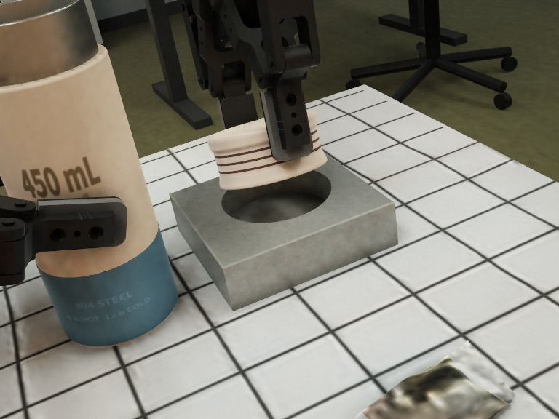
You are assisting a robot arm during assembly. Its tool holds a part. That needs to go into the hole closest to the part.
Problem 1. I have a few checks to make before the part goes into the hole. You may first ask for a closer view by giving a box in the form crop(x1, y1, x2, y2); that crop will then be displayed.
crop(200, 80, 380, 260)
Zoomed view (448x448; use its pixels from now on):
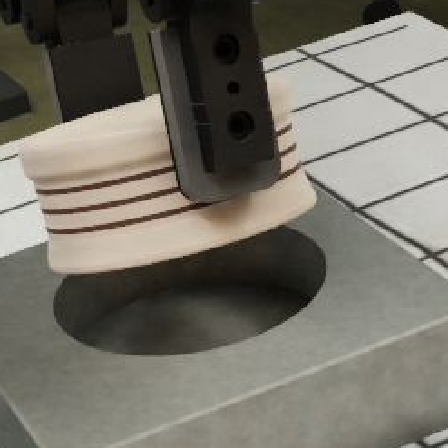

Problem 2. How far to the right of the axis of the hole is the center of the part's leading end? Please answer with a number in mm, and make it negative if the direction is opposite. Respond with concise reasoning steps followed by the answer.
Bottom at (183, 233), hole at (189, 282)
Gap along the axis ≈ 13.0 mm
Pushed straight in, it lands at (192, 281)
Its miss has a component of 2.9 px to the right
Scale that way ≈ 4.18 px/mm
Offset = 2.9 / 4.18 = 0.7 mm
So: 0.7

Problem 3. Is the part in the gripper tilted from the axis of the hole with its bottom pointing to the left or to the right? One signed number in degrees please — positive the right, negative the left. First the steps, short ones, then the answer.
Bottom at (183, 233)
30 mm back along its center line: (151, 109)
If it were straight, that would be at (161, 116)
The difference has a component of 9.1 px to the left
At about 4.36 px/mm, that's 9.1 / 4.36 = 2.1 mm
Its top leans asin(2.1 / 30) = 4° that way, so its bottom points to the right
So: 4

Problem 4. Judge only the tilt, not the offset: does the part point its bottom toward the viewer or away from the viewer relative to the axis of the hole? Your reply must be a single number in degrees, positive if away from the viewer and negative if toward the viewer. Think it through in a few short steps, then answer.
If it were straight, the part would be seen about 64° from end-on
It's seen about 81° from end-on
Its top leans 81 - 64 = 17° away from the viewer, so its bottom points toward the viewer
So: -17
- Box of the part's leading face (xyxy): [50, 195, 316, 275]
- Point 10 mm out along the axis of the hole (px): (182, 245)
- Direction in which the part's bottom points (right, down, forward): [0.25, 0.95, 0.20]
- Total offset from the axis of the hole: 0.7 mm
